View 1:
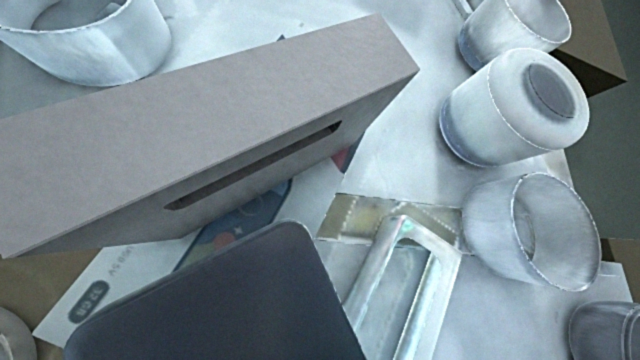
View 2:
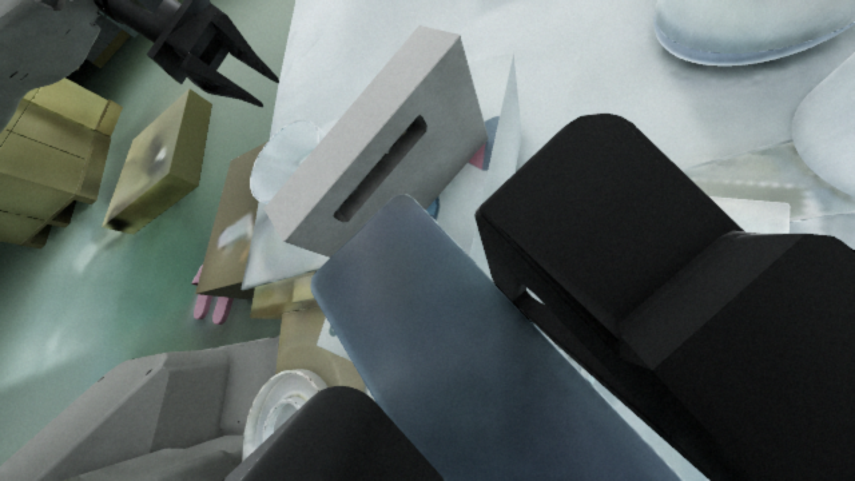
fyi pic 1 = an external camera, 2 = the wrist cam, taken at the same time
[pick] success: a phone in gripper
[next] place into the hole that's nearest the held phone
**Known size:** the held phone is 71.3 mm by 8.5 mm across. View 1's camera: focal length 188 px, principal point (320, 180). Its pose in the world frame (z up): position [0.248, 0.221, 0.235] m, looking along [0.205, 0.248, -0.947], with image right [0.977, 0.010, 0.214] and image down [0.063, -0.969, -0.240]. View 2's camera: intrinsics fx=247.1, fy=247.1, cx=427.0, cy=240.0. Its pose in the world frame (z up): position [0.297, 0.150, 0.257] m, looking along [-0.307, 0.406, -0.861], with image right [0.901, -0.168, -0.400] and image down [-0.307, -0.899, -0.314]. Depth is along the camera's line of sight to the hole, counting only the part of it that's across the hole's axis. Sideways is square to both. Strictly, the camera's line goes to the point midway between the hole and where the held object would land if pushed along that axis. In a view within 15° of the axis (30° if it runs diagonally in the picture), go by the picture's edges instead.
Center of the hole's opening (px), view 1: (267, 161)
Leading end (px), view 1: (201, 259)
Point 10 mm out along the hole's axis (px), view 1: (279, 182)
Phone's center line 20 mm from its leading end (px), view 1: (226, 313)
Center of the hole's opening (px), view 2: (381, 171)
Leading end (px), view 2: (356, 236)
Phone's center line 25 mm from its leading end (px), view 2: (382, 271)
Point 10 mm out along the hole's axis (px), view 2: (391, 179)
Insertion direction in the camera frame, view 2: [-0.64, -0.58, 0.51]
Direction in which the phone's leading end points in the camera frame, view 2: [-0.62, -0.69, 0.36]
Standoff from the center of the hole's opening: 20.5 mm
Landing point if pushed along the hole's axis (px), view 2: (338, 215)
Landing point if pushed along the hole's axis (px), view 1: (172, 205)
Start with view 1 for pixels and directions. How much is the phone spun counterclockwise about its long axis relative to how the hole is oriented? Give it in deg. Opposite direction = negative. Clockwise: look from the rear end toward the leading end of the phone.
0
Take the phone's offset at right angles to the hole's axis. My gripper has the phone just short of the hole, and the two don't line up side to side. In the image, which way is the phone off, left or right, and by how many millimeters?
Left, 35.2 mm
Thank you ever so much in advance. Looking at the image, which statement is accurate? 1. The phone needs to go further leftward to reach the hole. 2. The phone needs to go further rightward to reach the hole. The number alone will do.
2
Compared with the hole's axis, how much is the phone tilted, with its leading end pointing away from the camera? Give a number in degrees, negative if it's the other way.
-9
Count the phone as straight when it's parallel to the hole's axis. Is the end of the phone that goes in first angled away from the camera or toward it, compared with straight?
toward
